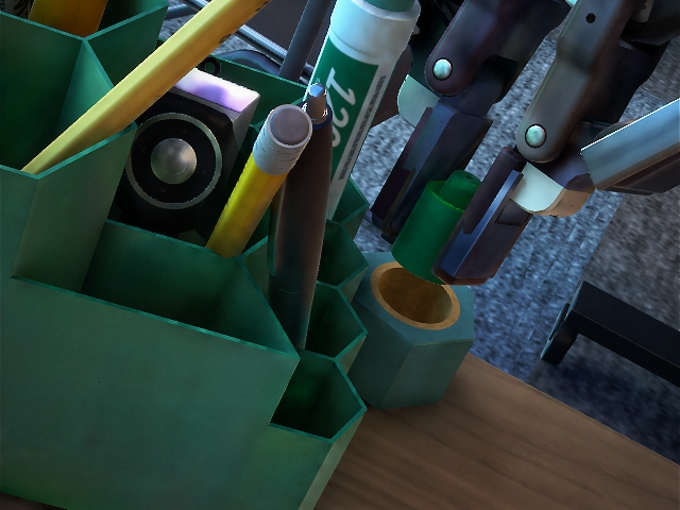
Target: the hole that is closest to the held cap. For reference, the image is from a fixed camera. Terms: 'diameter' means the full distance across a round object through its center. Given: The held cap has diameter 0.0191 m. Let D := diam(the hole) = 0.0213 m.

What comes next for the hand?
Tilt the held cap's top 13° toward the camera, pivoting on its lower end. Shift the held cap 1.7 mm right and 1.9 mm away from the camera. Then slide it straight in.

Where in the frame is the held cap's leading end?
(424,264)

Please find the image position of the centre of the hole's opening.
(415,295)

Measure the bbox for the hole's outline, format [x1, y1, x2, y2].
[378, 267, 452, 323]

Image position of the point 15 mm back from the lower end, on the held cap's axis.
(448,216)

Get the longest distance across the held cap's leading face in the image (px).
73

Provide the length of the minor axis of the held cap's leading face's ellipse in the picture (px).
27

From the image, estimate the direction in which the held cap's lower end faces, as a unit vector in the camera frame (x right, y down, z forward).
[-0.40, 0.83, 0.39]

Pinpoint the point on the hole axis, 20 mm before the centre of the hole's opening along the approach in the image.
(444,239)

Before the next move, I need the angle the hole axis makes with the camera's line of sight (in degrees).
54

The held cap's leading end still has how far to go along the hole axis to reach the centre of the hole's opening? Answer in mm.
11.4 mm

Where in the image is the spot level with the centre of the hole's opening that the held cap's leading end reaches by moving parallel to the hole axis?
(407,295)

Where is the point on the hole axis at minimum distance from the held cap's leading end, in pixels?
(431,263)
